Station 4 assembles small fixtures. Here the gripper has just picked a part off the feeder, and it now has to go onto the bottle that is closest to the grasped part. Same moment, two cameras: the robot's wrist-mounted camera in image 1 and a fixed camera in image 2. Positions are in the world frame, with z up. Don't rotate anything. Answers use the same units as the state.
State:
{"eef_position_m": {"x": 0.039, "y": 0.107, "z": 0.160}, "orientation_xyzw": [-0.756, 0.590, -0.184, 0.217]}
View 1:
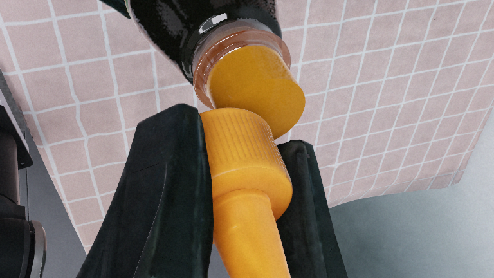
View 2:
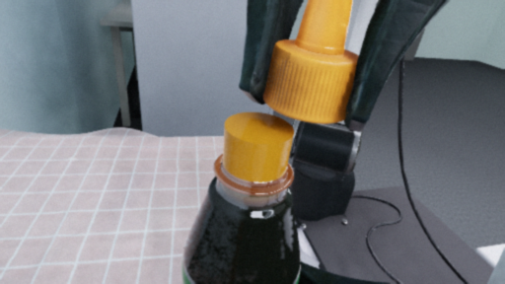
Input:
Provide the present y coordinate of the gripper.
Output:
0.107 m

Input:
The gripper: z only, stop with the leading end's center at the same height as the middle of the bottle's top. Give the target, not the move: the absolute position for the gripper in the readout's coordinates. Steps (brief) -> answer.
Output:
Now at {"x": 0.039, "y": 0.107, "z": 0.160}
Move by {"x": 0.000, "y": 0.000, "z": -0.008}
x: 0.039 + 0.000 = 0.039
y: 0.107 + 0.000 = 0.107
z: 0.160 - 0.008 = 0.152
=> {"x": 0.039, "y": 0.107, "z": 0.152}

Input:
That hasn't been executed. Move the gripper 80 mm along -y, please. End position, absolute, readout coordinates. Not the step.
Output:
{"x": 0.039, "y": 0.027, "z": 0.160}
